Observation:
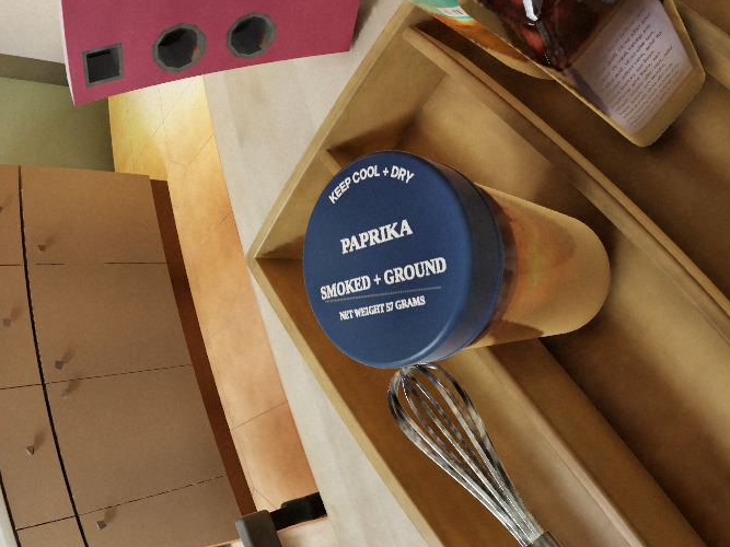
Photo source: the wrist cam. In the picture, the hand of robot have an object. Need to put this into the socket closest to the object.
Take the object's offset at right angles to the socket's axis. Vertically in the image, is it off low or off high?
High
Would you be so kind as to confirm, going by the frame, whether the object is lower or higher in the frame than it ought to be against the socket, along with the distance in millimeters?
Higher, 2.5 mm
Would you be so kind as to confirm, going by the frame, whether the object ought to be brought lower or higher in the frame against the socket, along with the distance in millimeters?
Lower, 2.5 mm
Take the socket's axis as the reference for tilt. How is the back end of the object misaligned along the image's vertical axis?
Tilted up
